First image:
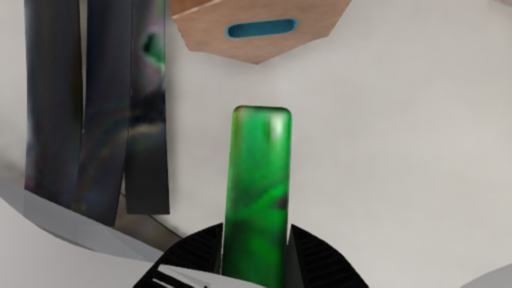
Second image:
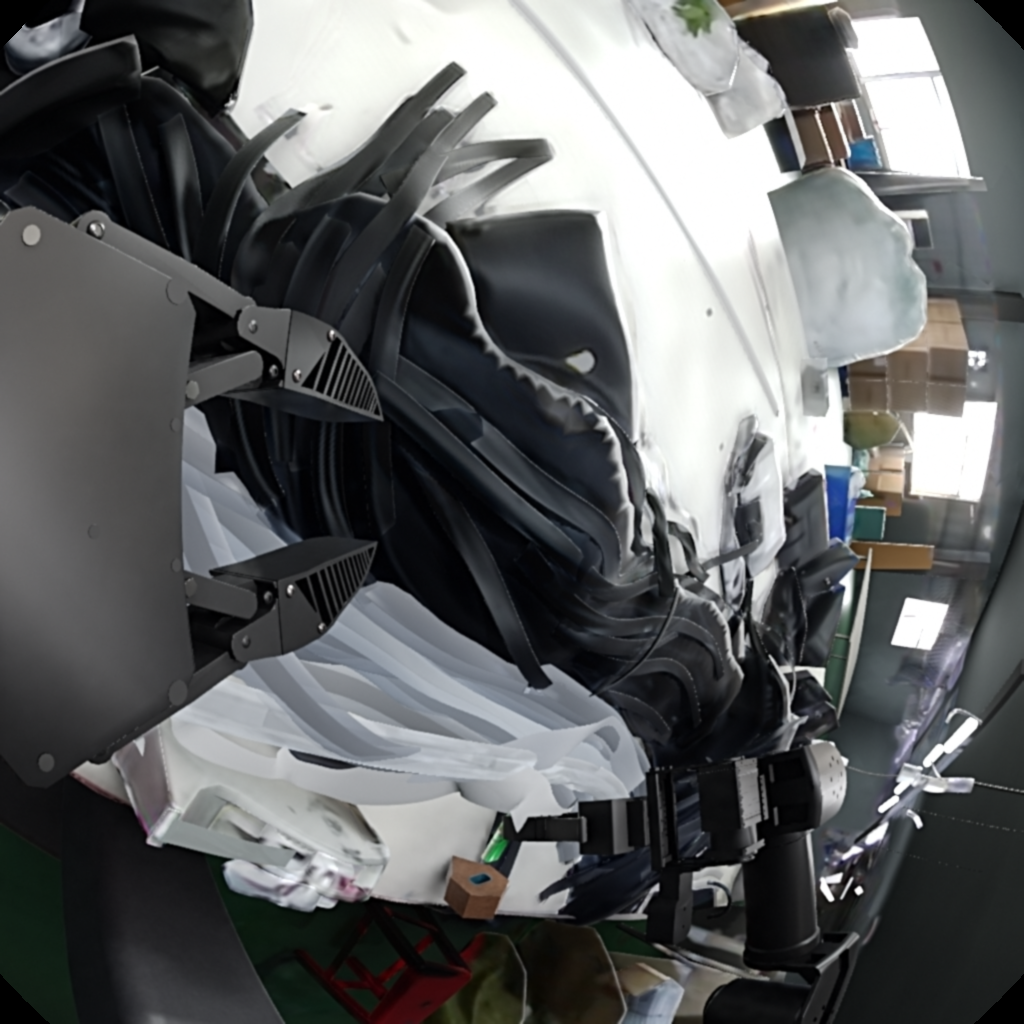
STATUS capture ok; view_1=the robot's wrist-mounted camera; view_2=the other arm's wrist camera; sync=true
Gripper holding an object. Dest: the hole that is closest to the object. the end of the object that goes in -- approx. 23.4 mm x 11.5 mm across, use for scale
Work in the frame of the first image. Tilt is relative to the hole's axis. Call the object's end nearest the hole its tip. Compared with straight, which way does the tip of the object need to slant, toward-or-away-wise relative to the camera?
Toward the camera
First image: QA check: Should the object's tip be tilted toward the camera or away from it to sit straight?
The tip should be tilted 6° toward the camera.
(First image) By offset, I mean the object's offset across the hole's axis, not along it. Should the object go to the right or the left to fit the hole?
It should go to the right.
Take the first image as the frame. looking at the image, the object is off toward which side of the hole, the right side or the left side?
the left side
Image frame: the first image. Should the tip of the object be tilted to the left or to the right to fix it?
The tip should be tilted to the left.
